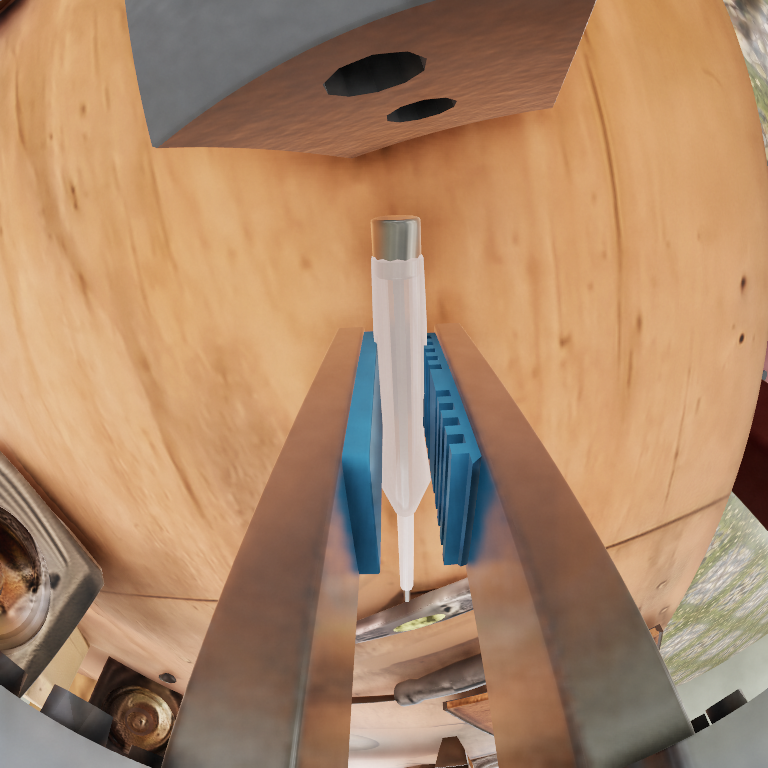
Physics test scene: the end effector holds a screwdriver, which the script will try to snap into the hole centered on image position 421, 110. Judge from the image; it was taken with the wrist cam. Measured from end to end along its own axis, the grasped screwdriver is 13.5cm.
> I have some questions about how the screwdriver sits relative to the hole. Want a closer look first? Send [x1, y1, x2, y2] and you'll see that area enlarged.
[140, 50, 520, 430]
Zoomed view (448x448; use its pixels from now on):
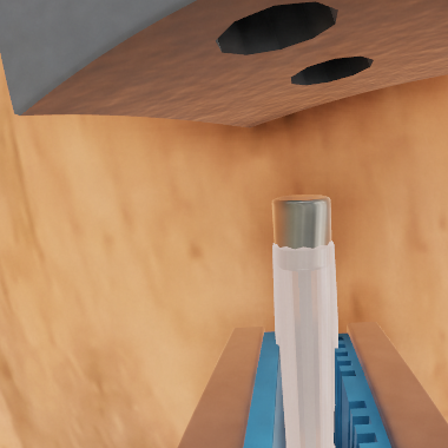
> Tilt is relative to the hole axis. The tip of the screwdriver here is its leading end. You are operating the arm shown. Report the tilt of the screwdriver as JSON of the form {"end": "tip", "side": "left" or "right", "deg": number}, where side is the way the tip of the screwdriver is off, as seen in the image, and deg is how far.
{"end": "tip", "side": "right", "deg": 13}
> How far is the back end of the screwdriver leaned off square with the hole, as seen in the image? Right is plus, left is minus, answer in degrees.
-13°
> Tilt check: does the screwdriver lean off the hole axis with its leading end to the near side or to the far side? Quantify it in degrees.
7° to the near side
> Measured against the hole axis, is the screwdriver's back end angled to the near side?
no
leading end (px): (301, 197)
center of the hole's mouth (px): (331, 71)
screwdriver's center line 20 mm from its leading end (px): (306, 316)
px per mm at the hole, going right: 6.5
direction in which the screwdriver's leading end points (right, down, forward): [-0.05, -0.85, -0.52]
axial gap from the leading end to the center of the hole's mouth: 1.85 cm
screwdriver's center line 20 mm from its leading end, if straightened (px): (333, 317)
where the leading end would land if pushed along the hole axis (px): (267, 86)
